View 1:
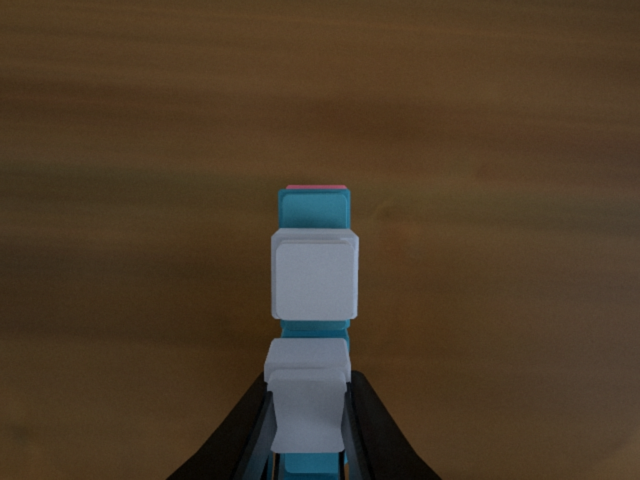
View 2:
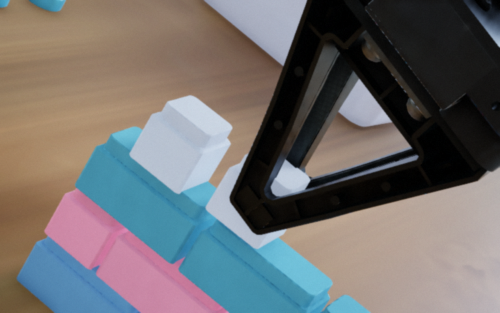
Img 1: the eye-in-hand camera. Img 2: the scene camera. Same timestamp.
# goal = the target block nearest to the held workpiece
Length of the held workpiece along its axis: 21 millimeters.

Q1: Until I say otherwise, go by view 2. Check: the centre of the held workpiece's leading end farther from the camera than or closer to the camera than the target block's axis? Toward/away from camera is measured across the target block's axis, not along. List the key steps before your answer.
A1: View 2: leading end at (244, 221), target block at (275, 250)
View 1: leading end at (309, 373), target block at (314, 412)
Let g be the gap along the axis, d the offset away from view 2's camera, and s the offset to the right in view 2
s ≈ -12.3 mm
In view 2 it looks 2.2 mm out along the axis: 0.9 g + 0.43 d + 0.01 s = 2.2
In view 1 it looks -1.4 mm across the axis (right is positive): 0.97 d + 0.24 s = -1.4
Solving: g = 1.8 mm, d = 1.6 mm
Answer: Farther
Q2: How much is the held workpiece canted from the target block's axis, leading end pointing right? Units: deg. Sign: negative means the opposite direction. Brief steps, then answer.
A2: Leading end at (244, 221)
10 mm back along its center line: (260, 195)
If it were straight, that would be at (260, 195)
The difference has a component of 0.0 px left
At about 3.4 px/mm, that's 0.0 / 3.4 = 0.0 mm
Its back end leans asin(0.0 / 10) = 0° that way
Answer: 0
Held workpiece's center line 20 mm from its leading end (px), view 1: (307, 415)
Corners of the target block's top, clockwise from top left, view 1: (282, 347), (346, 347), (344, 473), (283, 474)
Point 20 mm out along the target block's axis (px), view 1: (314, 461)
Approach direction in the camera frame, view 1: [-0.01, -0.11, 0.99]
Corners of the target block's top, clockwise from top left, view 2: (214, 218), (240, 206), (335, 282), (312, 297)
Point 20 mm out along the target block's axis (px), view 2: (309, 198)
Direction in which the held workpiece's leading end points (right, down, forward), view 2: [-0.48, 0.78, 0.40]
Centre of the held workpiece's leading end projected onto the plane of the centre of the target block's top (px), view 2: (241, 226)
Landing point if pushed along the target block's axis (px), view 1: (309, 370)
